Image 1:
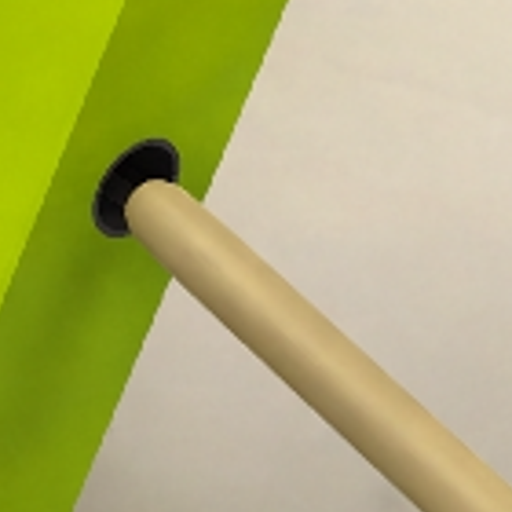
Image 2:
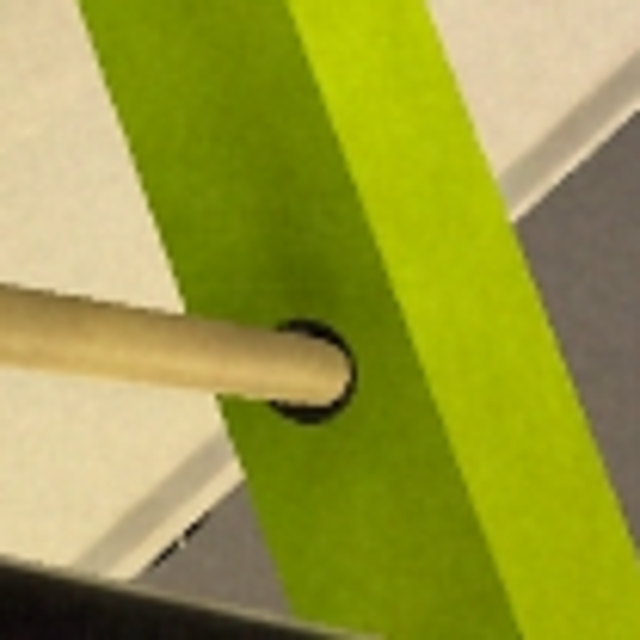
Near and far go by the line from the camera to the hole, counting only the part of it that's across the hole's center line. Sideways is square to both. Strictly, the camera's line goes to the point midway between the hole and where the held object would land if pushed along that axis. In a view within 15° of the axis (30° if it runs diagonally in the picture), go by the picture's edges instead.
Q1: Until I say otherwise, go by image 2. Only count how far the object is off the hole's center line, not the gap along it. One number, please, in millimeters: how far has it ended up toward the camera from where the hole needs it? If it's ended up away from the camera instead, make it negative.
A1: +2.4 mm

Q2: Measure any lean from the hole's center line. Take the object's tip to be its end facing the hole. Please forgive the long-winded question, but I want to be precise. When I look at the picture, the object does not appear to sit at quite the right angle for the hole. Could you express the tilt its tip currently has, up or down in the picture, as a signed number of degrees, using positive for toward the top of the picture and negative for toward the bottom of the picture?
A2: -6°

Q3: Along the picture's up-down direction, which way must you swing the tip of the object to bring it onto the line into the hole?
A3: Upward
